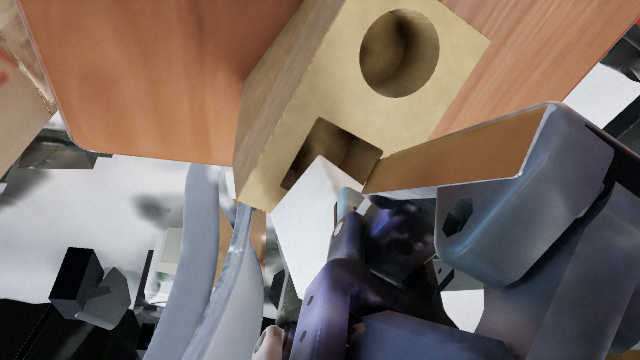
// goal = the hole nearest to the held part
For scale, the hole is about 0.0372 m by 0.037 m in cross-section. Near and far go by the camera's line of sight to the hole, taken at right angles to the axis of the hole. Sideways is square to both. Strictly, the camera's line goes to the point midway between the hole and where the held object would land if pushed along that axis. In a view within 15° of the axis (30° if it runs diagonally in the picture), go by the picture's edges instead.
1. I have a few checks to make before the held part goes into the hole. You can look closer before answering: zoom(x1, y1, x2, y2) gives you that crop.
zoom(210, 20, 480, 290)
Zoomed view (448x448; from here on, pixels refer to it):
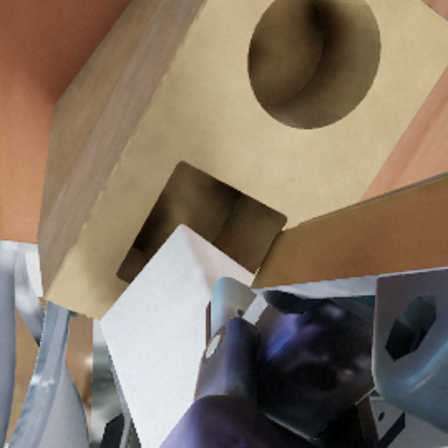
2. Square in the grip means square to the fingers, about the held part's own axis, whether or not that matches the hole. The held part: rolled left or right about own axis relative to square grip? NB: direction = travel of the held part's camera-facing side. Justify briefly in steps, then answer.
Across its leading end, its midline runs from (148, 353) to (231, 257)
Square in the fingers, that would run from (155, 356) to (224, 253)
So it's rolled about 8° right
Answer: right
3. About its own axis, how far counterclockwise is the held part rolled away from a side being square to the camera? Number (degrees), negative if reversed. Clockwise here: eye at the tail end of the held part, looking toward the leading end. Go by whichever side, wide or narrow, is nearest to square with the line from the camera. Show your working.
Across its leading end, its midline runs from (148, 353) to (231, 257)
Square to the camera, that would run from (128, 330) to (249, 282)
So it's rolled about 31° counterclockwise
Answer: 31
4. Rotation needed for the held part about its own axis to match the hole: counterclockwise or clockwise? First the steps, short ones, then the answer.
Across its leading end, its midline runs from (148, 353) to (231, 257)
Matched to the hole, that would run from (156, 357) to (223, 252)
So it's rolled about 9° clockwise
Answer: counterclockwise
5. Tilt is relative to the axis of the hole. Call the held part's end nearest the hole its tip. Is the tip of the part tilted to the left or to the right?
The tip is tilted to the right.
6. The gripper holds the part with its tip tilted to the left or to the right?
The tip is tilted to the right.
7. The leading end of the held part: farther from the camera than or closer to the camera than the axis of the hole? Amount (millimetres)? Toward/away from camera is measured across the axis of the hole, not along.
8.6 mm farther
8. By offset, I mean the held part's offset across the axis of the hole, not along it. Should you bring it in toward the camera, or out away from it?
In toward the camera
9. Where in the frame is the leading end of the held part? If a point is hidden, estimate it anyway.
(189, 306)
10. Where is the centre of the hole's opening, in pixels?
(203, 246)
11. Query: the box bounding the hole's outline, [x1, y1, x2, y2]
[113, 159, 290, 324]
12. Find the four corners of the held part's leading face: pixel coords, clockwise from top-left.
(180, 220), (278, 292), (196, 382), (96, 321)
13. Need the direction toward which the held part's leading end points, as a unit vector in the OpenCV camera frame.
[-0.18, -0.42, 0.89]
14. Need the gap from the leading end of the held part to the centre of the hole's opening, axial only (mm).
9.3
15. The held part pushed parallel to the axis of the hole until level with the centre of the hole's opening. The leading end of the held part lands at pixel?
(181, 292)
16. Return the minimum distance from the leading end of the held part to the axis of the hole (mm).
14.7
